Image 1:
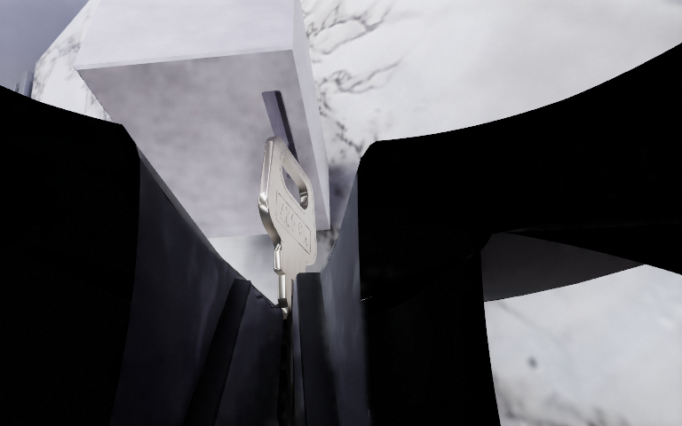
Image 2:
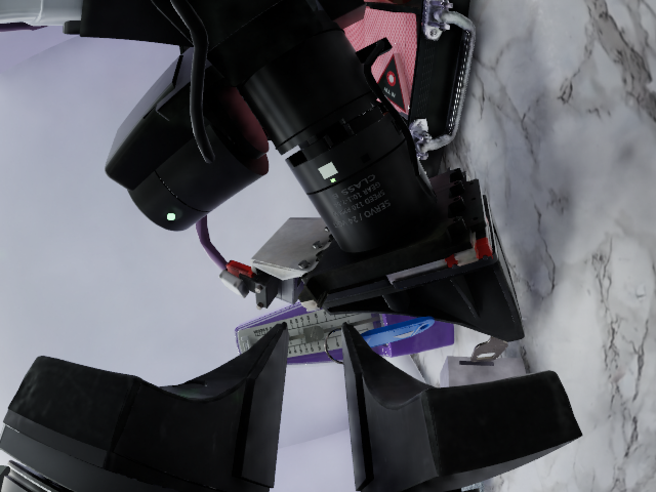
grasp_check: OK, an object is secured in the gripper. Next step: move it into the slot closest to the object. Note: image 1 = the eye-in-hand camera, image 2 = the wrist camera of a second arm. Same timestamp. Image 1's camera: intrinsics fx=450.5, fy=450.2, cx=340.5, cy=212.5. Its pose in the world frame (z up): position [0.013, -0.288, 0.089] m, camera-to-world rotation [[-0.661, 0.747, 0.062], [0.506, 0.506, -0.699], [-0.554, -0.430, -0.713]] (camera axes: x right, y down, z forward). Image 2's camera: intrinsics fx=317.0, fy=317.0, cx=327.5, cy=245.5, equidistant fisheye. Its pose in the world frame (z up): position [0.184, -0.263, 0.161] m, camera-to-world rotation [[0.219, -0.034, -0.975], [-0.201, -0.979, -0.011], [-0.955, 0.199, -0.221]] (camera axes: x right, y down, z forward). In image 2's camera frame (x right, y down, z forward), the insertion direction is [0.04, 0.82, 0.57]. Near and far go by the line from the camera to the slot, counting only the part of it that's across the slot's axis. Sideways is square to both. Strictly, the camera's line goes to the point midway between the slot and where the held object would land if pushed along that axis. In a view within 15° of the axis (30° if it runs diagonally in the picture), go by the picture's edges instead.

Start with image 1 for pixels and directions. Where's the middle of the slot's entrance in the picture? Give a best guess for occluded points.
(284, 139)

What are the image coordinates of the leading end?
(291, 160)

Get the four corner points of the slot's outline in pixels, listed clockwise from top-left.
(260, 91), (280, 90), (302, 177), (287, 178)

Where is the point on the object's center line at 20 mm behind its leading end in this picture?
(290, 248)

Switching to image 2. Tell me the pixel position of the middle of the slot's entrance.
(476, 363)

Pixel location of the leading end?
(482, 360)

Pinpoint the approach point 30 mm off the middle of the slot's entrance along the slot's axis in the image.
(490, 336)

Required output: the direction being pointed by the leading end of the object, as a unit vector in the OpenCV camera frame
[-0.05, 0.81, 0.59]

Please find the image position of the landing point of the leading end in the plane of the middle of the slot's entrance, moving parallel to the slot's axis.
(481, 362)

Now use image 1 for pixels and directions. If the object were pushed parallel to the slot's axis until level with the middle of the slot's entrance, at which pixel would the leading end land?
(292, 150)

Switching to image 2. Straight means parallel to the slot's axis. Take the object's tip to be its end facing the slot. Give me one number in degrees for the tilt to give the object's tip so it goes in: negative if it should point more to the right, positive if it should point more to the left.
-5.1°

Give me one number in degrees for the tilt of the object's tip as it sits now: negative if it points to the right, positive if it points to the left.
+5.1°

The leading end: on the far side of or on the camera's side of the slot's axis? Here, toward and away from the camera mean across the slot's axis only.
Far side

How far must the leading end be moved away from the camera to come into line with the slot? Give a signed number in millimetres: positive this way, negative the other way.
-2.7

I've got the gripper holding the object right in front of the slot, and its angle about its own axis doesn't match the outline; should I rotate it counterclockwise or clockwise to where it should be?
Rotate it 11.4° clockwise.

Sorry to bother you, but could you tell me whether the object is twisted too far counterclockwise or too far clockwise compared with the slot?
Counterclockwise

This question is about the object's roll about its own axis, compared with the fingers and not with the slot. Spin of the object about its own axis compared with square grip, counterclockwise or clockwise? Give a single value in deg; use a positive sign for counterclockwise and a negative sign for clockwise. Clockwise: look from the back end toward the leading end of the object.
20.3

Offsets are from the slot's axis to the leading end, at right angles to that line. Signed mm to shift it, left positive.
2.8 mm

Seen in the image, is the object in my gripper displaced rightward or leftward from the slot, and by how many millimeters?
Rightward, 2.8 mm
